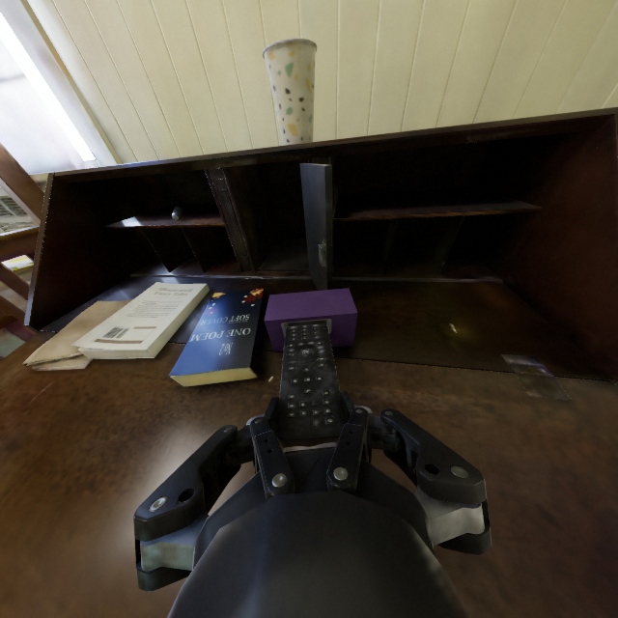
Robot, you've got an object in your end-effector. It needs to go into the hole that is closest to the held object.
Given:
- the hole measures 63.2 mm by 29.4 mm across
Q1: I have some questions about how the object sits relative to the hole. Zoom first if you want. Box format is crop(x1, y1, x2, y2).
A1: crop(210, 290, 440, 520)
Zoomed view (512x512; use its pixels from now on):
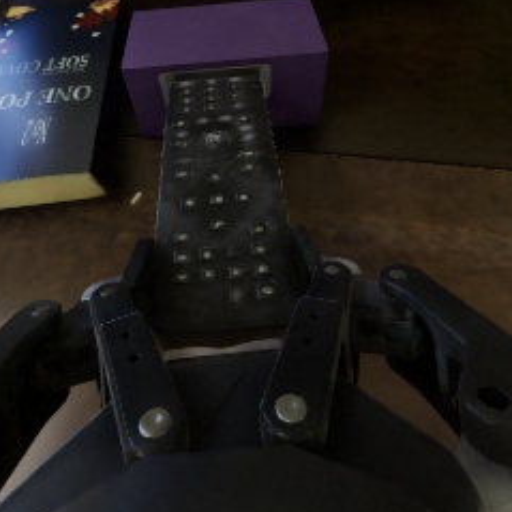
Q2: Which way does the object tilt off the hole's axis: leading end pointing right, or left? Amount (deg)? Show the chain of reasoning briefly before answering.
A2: Leading end at (216, 90)
50 mm back along its center line: (219, 154)
If it were straight, that would be at (218, 158)
The difference has a component of 0.7 px right
At about 1.84 px/mm, that's 0.7 / 1.84 = 0.4 mm
Its rear end leans asin(0.4 / 50) = 0° that way
=> 0°
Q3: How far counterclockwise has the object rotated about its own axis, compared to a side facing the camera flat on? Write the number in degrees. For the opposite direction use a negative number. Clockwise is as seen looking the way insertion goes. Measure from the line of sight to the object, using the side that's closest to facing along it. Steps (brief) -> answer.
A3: Across its leading end, its midline runs from (174, 94) to (258, 87)
Square to the camera, that would run from (174, 92) to (258, 88)
So it's rolled about 2° counterclockwise
=> +2
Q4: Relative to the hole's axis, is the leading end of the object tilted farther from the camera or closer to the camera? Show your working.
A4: If it were straight, the object would be seen about 47° from end-on
It's seen about 43° from end-on
Its rear end leans 47 - 43 = 4° closer to the camera, so its leading end points farther from the camera
=> Farther
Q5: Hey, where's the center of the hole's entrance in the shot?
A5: (216, 86)
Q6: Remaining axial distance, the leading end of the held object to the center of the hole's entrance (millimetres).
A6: 6.0 mm
